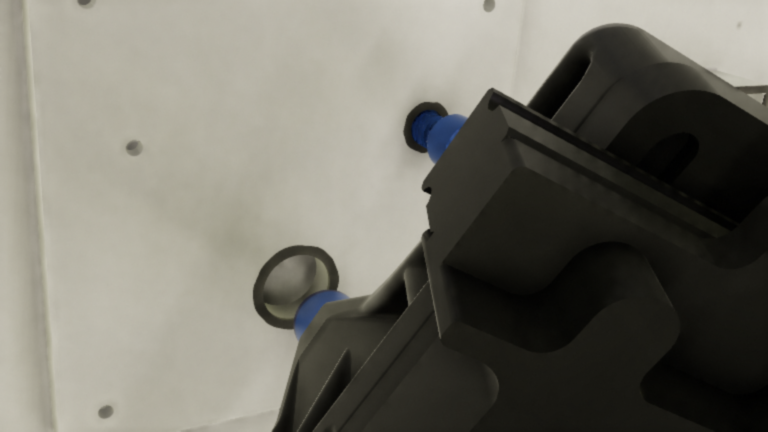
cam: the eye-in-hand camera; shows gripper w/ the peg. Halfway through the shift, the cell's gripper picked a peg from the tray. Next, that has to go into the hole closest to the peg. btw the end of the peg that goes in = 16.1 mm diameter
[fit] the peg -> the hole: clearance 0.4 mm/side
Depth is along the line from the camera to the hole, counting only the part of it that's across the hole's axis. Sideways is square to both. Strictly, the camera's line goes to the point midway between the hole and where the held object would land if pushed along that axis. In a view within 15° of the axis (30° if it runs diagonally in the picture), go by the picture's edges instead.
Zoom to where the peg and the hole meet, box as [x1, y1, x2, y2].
[210, 230, 380, 400]
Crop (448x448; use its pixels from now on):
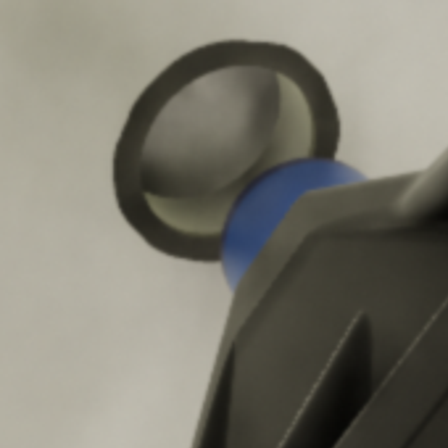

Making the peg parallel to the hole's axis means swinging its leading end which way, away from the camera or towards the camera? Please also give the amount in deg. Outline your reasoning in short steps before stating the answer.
If it were straight, the peg would be seen about 38° from end-on
It's seen about 21° from end-on
Its back end leans 38 - 21 = 17° towards the camera, so its leading end points away from the camera
So: Towards, 17 degrees

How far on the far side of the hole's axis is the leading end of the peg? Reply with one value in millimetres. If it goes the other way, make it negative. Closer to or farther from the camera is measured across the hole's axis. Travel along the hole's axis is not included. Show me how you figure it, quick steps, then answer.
Leading end at [306, 242], hole at [229, 152]
Gap along the axis ≈ 5.7 mm
Pushed straight in, it lands at [281, 214]
Its miss has a component of 80.3 px away from the camera
Scale that way ≈ 8.85 px/mm
Offset = 80.3 / 8.85 = 9.1 mm
So: 9.1

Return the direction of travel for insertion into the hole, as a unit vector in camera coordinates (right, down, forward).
[-0.47, -0.36, 0.81]

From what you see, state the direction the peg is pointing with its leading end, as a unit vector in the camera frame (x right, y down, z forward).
[-0.30, -0.14, 0.94]

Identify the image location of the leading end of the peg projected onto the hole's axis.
[254, 180]
